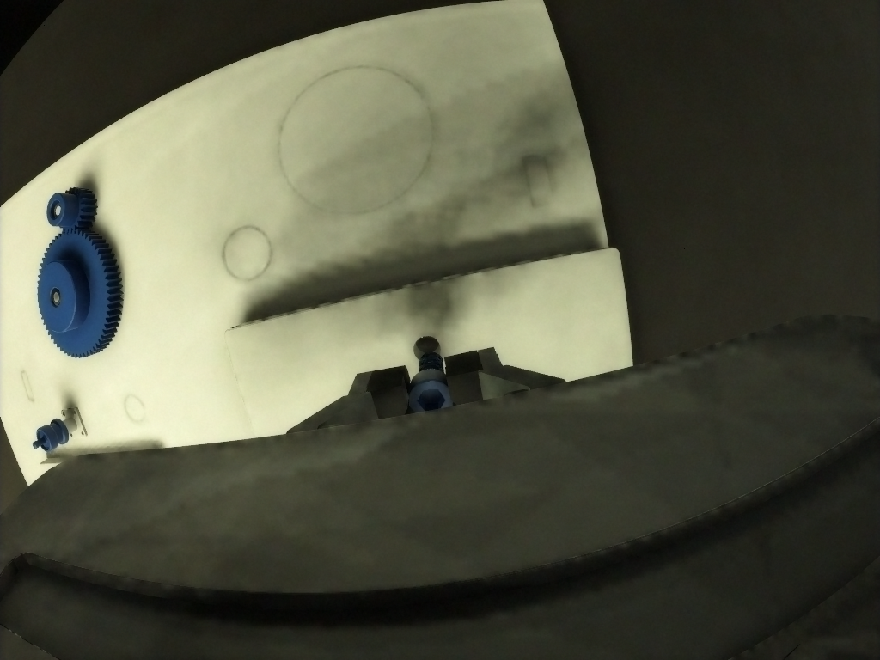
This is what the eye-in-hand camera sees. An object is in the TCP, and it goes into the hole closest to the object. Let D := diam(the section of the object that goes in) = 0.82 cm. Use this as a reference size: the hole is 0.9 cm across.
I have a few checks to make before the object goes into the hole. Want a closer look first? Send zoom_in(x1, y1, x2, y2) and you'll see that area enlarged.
zoom_in(360, 320, 460, 420)
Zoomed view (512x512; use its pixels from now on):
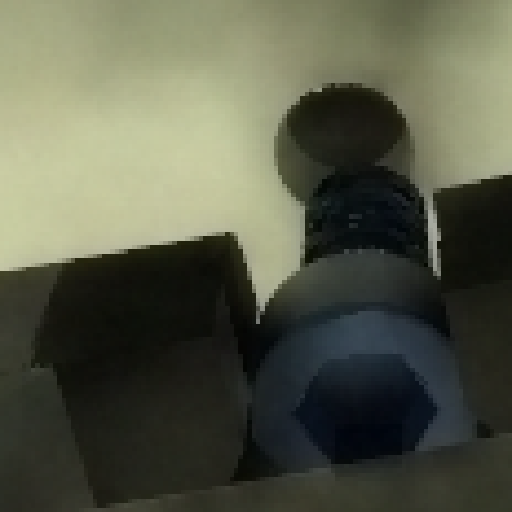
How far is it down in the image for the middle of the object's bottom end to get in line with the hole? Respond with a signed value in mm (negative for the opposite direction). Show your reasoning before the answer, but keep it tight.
Leading end at (366, 218), hole at (343, 151)
Gap along the axis ≈ 3.6 mm
Pushed straight in, it lands at (366, 205)
Its miss has a component of 54.4 px down in the image
Scale that way ≈ 14.24 px/mm
Offset = 54.4 / 14.24 = 3.8 mm
So: -3.8
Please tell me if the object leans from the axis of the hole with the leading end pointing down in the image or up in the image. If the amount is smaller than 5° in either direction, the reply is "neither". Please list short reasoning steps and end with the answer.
Leading end at (366, 218)
20 mm back along its center line: (362, 347)
If it were straight, that would be at (365, 307)
The difference has a component of 41.0 px down in the image
At about 16.5 px/mm, that's 41.0 / 16.5 = 2.5 mm
Its rear end leans asin(2.5 / 20) = 7° that way, so its leading end points up in the image
So: up
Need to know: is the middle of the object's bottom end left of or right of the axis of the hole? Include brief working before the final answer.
Leading end at (366, 218), hole at (343, 151)
Gap along the axis ≈ 3.6 mm
Pushed straight in, it lands at (366, 205)
Its miss has a component of 22.3 px right
Scale that way ≈ 14.79 px/mm
Offset = 22.3 / 14.79 = 1.5 mm
So: right
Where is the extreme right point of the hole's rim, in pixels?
(411, 151)
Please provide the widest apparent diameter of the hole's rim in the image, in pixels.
134
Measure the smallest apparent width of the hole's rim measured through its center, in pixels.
129
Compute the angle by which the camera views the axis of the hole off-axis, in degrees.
13
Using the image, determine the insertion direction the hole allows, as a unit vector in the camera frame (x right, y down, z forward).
[-0.02, -0.18, 0.98]
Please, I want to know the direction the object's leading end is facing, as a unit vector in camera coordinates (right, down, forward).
[-0.01, -0.30, 0.95]
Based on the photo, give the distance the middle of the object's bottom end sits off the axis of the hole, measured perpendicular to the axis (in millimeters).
4.1
